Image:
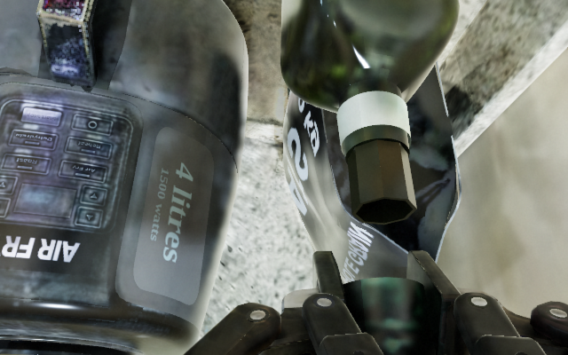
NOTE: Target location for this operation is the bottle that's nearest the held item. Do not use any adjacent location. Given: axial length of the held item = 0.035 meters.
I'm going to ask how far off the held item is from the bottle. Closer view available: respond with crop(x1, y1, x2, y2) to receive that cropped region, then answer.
crop(278, 65, 568, 355)
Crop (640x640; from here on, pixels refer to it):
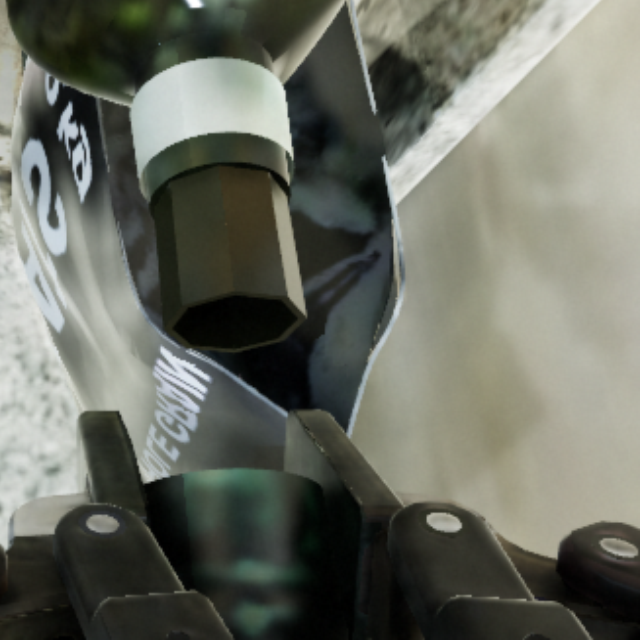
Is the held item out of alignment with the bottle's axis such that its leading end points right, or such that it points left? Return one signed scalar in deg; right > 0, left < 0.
-1
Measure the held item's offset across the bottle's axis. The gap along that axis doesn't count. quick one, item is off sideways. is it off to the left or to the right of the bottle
to the left
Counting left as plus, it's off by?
5.4 mm
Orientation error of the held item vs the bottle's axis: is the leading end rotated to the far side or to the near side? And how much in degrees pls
0 degrees
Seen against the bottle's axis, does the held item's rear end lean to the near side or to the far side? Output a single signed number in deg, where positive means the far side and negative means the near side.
0
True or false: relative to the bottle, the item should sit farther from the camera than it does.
True
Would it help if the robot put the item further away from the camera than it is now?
Yes
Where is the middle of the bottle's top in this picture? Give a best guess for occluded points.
(234, 323)
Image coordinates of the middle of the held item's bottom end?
(221, 499)
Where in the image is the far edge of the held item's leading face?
(225, 525)
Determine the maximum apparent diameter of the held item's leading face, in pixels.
201 px
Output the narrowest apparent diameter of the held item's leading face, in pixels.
56 px
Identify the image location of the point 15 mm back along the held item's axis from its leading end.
(233, 600)
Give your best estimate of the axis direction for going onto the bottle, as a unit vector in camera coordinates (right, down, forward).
[0.01, -0.86, 0.51]
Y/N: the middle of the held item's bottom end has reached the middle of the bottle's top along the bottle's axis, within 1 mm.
No
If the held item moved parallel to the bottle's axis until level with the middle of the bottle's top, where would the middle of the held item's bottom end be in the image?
(200, 303)
